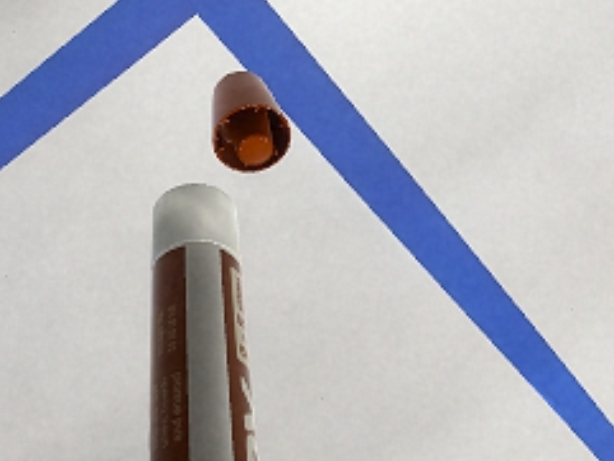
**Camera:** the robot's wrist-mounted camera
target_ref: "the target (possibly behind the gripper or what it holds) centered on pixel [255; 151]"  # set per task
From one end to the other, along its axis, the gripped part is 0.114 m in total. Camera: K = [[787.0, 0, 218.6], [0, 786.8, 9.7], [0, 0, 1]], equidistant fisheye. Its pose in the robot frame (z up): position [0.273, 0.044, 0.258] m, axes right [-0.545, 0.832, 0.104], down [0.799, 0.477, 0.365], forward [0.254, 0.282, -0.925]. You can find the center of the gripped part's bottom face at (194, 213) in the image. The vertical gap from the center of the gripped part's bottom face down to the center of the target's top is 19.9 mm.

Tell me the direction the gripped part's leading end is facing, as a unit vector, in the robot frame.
[-0.15, -0.03, -0.99]
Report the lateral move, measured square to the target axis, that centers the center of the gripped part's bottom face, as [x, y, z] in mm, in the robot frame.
[-10.6, 12.0, 0.0]
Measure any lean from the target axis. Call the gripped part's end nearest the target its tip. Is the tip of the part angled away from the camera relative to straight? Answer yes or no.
no
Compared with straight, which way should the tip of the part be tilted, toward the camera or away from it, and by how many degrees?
Away from the camera, 8°
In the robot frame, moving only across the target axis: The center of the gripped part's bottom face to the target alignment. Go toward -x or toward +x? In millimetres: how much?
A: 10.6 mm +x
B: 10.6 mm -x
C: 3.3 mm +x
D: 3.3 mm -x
B
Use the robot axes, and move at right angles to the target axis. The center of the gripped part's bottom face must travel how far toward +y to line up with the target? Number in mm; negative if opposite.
12.0
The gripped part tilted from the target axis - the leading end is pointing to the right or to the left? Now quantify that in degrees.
5° right
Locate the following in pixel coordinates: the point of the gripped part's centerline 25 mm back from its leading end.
(197, 304)
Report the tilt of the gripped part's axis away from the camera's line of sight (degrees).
45
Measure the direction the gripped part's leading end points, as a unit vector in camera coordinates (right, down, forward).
[-0.04, -0.50, 0.87]
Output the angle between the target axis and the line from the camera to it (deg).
33
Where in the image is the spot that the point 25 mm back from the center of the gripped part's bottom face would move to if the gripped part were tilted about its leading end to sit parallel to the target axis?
(205, 291)
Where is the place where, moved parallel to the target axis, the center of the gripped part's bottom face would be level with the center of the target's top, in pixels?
(188, 163)
